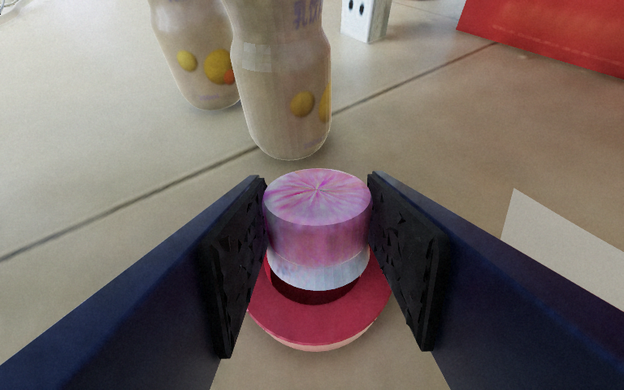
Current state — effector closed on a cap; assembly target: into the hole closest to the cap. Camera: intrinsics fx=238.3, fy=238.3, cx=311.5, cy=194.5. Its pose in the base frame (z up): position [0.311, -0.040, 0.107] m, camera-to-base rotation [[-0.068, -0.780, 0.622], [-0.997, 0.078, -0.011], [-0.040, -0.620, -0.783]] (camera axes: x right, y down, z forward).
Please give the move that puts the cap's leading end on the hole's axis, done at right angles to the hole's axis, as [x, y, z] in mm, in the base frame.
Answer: [2.0, 1.8, 0.0]

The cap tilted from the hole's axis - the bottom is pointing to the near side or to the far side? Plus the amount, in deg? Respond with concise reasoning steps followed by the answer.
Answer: If it were straight, the cap would be seen about 26° from end-on
It's seen about 45° from end-on
Its rear end leans 45 - 26 = 19° to the far side, so its bottom points to the near side
So: near side, 19°

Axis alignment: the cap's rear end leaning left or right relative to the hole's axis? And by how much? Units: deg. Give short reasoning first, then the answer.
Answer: Bottom at (318, 246)
20 mm back along its center line: (317, 203)
If it were straight, that would be at (316, 217)
The difference has a component of 1.7 px right
At about 3.06 px/mm, that's 1.7 / 3.06 = 0.6 mm
Its rear end leans asin(0.6 / 20) = 2° that way, so its bottom points left
So: right, 2°

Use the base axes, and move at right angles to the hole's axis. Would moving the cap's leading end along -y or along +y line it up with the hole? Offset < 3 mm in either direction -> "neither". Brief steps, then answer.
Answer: Move right ≈ -1.8 mm, along [-0.02, -1.00, 0.00]
Move to the far side ≈ 2.0 mm, along [1.00, -0.02, 0.00]
y: -1.8 × -1.0 + 2.0 × -0.02 = 1.8 mm
So: neither

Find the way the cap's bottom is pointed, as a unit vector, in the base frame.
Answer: [-0.33, 0.04, -0.94]

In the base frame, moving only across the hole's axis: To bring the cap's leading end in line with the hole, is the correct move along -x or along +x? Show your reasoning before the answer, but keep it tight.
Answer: Move right ≈ -1.8 mm, along [-0.02, -1.00, 0.00]
Move to the far side ≈ 2.0 mm, along [1.00, -0.02, 0.00]
x: -1.8 × -0.02 + 2.0 × 1.0 = 2.0 mm
So: +x

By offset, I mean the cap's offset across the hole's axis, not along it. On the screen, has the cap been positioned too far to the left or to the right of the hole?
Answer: It has been positioned too far to the right.

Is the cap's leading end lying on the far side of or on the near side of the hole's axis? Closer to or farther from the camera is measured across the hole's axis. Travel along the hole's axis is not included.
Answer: near side

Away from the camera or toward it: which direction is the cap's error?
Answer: Toward the camera.
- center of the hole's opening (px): (313, 251)
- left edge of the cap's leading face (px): (267, 248)
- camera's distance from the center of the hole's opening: 10.2 cm
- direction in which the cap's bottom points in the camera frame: [0.02, 0.84, 0.54]
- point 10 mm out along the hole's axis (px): (312, 240)
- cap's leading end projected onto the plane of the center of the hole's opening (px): (318, 255)
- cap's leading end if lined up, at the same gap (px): (313, 241)
